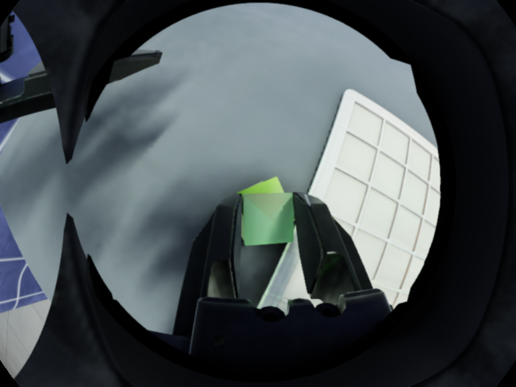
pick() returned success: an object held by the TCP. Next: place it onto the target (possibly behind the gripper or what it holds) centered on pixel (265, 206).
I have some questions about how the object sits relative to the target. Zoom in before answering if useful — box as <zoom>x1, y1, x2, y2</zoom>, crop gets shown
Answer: <zoom>210, 160, 350, 300</zoom>
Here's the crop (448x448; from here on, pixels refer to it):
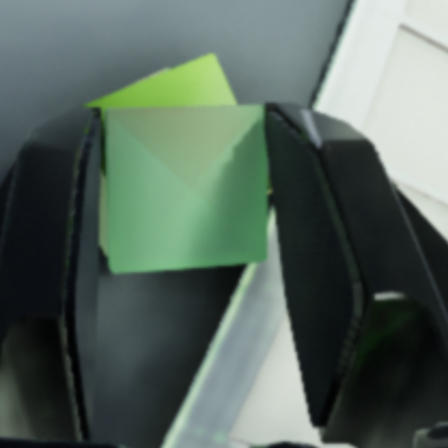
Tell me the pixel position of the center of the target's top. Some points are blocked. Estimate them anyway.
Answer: (176, 148)
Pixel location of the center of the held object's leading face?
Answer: (185, 186)
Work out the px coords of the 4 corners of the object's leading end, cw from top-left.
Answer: (103, 107), (260, 104), (261, 257), (108, 269)
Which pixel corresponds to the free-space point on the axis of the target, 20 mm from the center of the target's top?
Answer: (190, 135)
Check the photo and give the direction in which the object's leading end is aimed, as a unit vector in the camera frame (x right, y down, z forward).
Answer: [-0.20, 0.00, 0.98]
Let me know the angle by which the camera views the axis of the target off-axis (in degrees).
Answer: 8
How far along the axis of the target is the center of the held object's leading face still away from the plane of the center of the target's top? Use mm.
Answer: Hard to tell when looking along the axis: roughly 0 to 7 mm. A look from the side would help.
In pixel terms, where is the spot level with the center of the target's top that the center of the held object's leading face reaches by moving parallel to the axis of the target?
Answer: (182, 187)
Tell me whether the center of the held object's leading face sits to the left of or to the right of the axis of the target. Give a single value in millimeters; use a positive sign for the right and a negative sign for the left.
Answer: 1.0
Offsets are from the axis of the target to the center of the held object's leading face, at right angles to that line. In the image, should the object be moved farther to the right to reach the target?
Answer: No
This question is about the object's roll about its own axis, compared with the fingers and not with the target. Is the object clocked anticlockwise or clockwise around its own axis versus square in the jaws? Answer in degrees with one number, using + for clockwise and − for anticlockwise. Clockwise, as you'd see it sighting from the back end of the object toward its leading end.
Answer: -2
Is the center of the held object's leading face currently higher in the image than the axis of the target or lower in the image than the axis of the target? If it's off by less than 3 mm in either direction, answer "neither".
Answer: lower
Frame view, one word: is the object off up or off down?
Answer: down
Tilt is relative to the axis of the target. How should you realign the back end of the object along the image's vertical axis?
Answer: Tilt it up
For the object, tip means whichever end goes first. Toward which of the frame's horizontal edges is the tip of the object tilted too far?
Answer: Toward the top edge
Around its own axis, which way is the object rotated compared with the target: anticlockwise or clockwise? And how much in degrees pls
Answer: 21° clockwise
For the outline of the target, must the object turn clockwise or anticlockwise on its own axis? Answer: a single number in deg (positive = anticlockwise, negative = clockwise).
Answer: 21
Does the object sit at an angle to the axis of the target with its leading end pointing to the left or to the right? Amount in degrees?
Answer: 7° left
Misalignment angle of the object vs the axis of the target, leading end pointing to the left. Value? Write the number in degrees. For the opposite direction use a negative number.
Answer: 7
